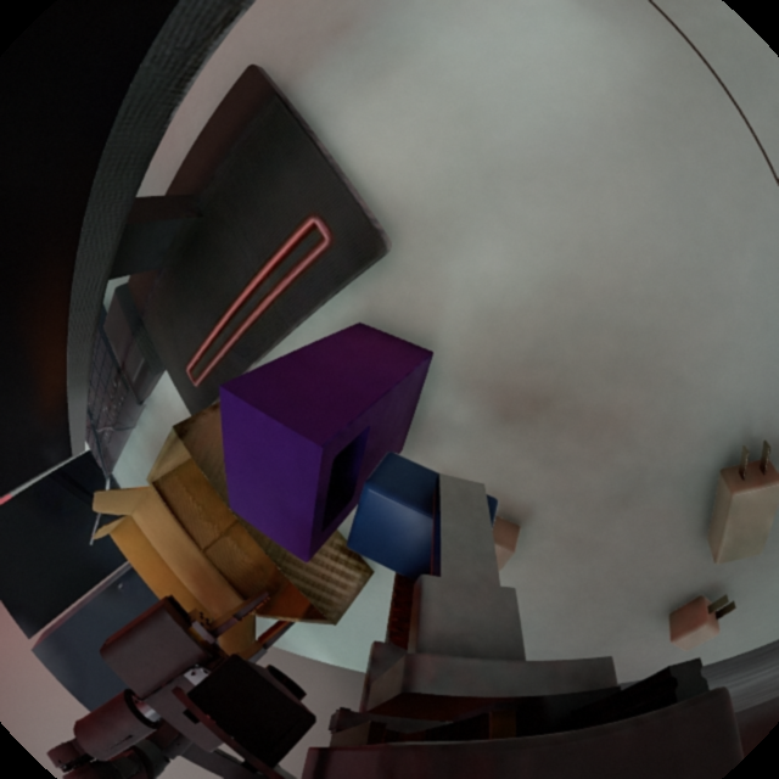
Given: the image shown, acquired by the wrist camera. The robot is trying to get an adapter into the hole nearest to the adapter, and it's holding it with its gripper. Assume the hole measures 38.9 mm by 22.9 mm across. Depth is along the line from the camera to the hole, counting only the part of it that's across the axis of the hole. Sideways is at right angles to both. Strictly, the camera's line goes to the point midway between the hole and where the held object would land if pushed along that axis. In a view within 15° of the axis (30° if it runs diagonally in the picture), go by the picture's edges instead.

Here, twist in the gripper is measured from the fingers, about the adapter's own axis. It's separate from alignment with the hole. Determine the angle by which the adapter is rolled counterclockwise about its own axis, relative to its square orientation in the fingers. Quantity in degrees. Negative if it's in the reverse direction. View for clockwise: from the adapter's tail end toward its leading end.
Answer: -1.8

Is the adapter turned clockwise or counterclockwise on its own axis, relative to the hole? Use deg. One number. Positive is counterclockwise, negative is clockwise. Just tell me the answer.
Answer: -2.1

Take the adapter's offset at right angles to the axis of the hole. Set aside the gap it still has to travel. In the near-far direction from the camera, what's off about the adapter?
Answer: It's too far from the camera.

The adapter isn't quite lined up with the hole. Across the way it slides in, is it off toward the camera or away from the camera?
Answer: away

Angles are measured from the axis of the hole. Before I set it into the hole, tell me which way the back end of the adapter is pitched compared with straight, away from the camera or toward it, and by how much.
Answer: Away from the camera by 2.6°

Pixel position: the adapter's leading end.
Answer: [363, 498]

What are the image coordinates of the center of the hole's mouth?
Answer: [344, 481]

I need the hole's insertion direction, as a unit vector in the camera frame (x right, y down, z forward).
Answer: [-0.87, -0.40, 0.28]

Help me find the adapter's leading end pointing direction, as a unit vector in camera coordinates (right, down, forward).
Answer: [-0.89, -0.39, 0.23]

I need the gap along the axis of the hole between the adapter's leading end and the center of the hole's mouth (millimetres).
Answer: 7.0

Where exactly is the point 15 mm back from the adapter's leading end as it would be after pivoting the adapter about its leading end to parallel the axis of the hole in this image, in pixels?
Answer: [399, 518]

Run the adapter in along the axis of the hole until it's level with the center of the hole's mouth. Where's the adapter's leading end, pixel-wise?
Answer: [347, 489]

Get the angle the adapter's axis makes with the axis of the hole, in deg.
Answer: 3.3
